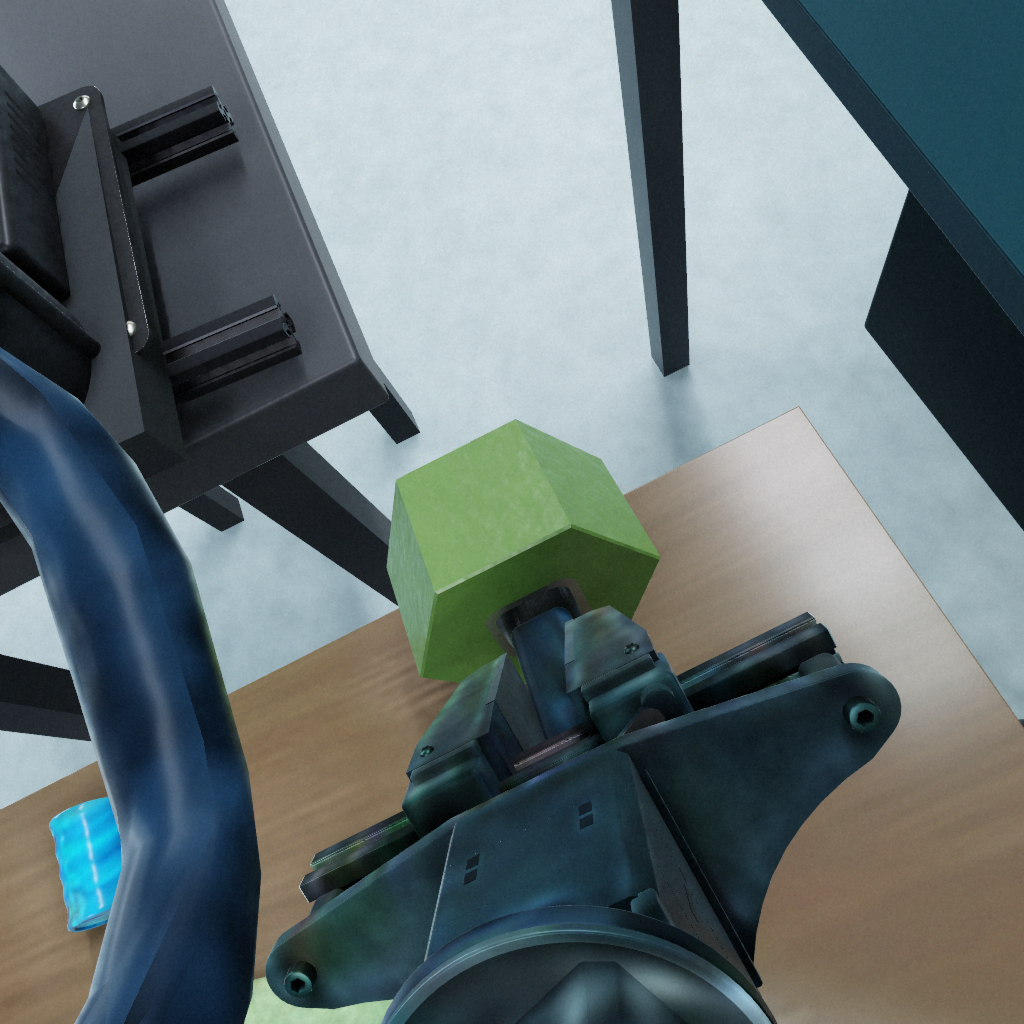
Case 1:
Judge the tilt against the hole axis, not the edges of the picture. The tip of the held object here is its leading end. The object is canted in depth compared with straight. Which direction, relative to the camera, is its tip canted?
Away from the camera

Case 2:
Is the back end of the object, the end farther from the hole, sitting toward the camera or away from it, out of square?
Toward the camera

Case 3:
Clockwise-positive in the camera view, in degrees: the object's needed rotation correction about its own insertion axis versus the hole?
3°

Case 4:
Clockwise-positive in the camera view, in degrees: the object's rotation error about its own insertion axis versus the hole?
-3°

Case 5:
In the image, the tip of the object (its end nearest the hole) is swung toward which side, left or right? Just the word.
right

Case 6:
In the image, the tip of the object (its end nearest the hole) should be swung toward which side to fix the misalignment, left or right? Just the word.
left
